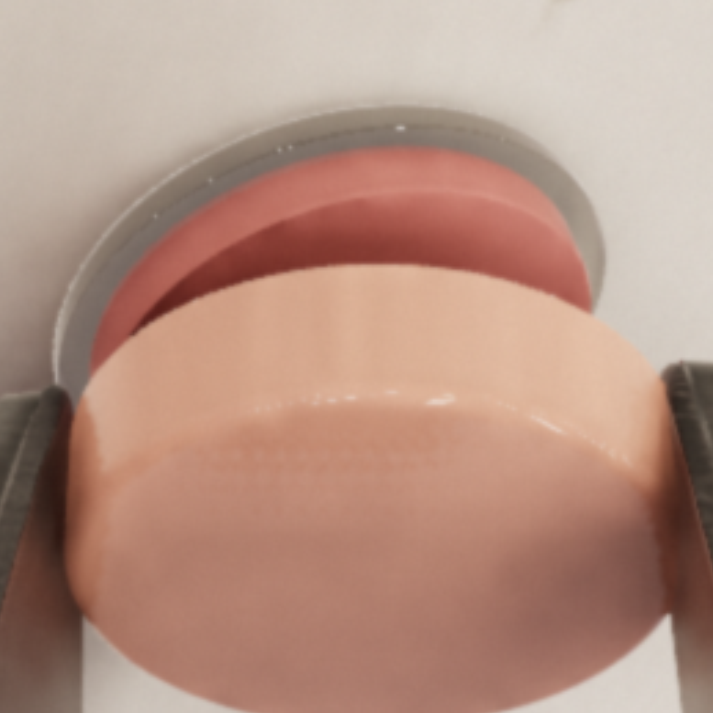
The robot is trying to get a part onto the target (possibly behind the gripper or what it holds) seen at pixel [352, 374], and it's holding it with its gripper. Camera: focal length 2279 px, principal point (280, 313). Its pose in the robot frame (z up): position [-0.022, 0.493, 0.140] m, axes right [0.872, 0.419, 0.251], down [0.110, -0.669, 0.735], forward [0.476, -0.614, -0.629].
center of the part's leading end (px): (373, 457)
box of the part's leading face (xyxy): [71, 262, 679, 615]
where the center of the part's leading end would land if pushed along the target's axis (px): (345, 378)
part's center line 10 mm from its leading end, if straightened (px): (404, 543)
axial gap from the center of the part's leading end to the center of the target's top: 10 mm

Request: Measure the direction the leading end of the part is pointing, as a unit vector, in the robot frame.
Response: [0.22, 0.14, -0.96]

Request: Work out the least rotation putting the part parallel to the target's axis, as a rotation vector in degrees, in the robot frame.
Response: [-8, 13, 0]
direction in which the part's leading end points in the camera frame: [0.01, -0.78, 0.63]
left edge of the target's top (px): (110, 460)
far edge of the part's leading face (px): (427, 612)
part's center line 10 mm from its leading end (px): (375, 548)

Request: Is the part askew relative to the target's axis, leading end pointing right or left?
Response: right

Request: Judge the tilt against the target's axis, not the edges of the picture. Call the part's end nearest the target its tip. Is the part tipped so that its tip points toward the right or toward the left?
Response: Its tip points toward the right.
